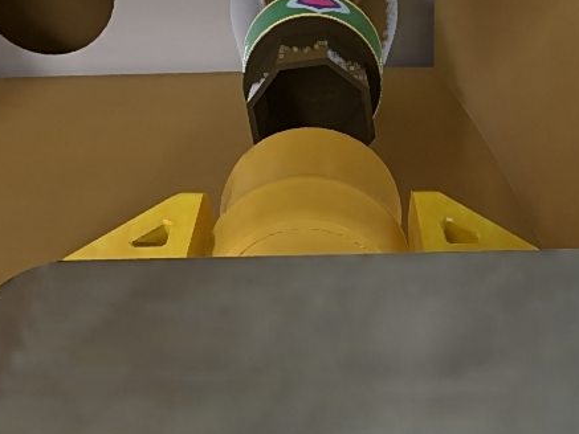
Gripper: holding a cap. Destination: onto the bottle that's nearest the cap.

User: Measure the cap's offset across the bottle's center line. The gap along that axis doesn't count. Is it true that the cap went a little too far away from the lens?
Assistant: Yes
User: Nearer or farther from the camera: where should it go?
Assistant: nearer
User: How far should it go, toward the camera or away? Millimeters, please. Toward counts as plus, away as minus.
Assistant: +10 mm
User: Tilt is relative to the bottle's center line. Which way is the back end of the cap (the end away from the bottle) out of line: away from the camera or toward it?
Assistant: Away from the camera
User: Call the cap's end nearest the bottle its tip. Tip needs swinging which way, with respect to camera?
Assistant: Away from the camera.
